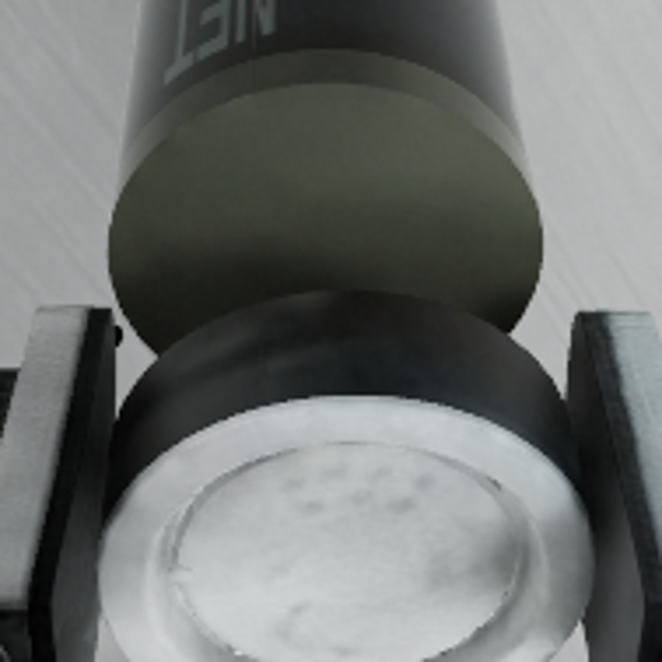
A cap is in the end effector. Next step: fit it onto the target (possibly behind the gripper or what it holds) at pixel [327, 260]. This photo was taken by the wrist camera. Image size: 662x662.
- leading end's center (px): (343, 466)
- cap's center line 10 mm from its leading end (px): (346, 557)
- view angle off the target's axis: 41°
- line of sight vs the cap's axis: 47°
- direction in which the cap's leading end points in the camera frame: [-0.06, -0.54, 0.84]
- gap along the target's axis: 17.4 mm
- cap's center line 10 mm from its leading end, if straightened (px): (346, 558)
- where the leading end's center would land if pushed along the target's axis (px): (340, 327)
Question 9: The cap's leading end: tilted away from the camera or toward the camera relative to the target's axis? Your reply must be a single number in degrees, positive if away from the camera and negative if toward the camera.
+1
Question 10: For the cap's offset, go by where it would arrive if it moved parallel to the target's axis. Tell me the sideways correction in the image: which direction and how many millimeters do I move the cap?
Left, 1.1 mm
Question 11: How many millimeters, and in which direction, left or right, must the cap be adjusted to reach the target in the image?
1.1 mm, left
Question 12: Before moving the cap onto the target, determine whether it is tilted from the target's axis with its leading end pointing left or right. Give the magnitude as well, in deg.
0°
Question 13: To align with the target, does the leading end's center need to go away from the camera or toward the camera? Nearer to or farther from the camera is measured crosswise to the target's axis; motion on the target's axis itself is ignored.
toward
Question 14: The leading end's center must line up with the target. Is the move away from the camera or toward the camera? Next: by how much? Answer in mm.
toward, 8.5 mm
